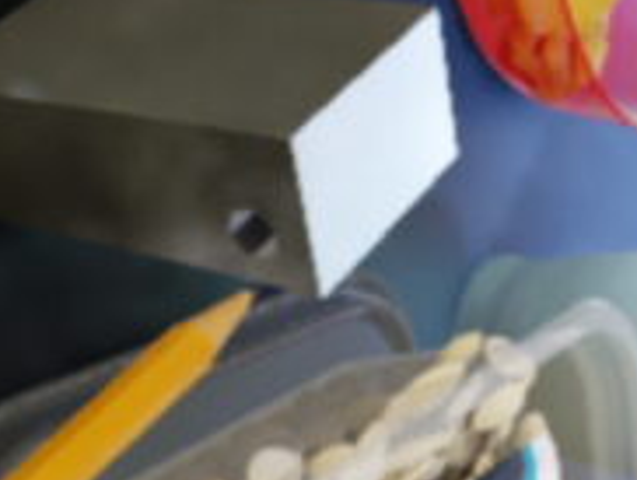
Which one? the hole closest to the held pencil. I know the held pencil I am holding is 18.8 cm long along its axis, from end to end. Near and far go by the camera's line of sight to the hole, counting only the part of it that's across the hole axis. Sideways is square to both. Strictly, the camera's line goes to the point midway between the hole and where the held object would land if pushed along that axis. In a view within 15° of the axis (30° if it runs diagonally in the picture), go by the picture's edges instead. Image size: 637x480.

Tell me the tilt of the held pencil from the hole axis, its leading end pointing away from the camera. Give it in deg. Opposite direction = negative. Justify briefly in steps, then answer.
If it were straight, the held pencil would be seen about 52° from end-on
It's seen about 54° from end-on
Its tail end leans 54 - 52 = 2° farther from the camera, so its leading end points closer to the camera
So: -2

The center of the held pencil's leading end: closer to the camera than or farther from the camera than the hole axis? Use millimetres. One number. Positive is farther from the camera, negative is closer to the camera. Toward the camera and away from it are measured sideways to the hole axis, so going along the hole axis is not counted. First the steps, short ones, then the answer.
Leading end at (258, 284), hole at (252, 233)
Gap along the axis ≈ 13.6 mm
Pushed straight in, it lands at (305, 237)
Its miss has a component of 35.5 px closer to the camera
Scale that way ≈ 4.01 px/mm
Offset = 35.5 / 4.01 = 8.9 mm
So: -8.9

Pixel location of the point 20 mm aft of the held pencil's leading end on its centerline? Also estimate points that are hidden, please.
(176, 360)

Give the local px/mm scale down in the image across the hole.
6.1

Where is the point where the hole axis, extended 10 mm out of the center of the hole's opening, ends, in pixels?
(217, 267)

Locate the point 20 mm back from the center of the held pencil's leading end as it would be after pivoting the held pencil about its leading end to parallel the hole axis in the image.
(181, 361)
